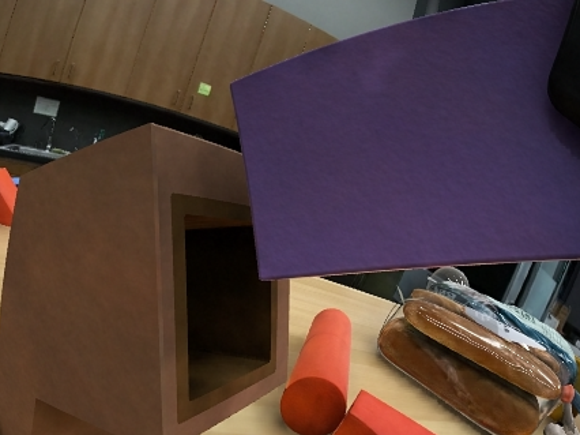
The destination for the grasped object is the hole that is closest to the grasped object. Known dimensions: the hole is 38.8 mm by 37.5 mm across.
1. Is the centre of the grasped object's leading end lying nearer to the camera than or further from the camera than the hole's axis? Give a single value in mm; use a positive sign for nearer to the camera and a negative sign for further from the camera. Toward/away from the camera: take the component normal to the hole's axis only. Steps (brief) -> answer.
Leading end at (288, 190), hole at (236, 301)
Gap along the axis ≈ 14.8 mm
Pushed straight in, it lands at (230, 195)
Its miss has a component of 1.9 px nearer to the camera
Scale that way ≈ 2.26 px/mm
Offset = 1.9 / 2.26 = 0.8 mm
Answer: 0.8

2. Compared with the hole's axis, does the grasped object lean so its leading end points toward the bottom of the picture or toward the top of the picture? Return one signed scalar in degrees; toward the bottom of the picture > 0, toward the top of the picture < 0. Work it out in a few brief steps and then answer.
Leading end at (288, 190)
50 mm back along its center line: (525, 150)
If it were straight, that would be at (530, 186)
The difference has a component of 34.7 px toward the top of the picture
At about 5.63 px/mm, that's 34.7 / 5.63 = 6.2 mm
Its tail end leans asin(6.2 / 50) = 7° that way, so its leading end points toward the bottom of the picture
Answer: 7

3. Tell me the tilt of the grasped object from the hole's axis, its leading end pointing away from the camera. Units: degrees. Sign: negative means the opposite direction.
1
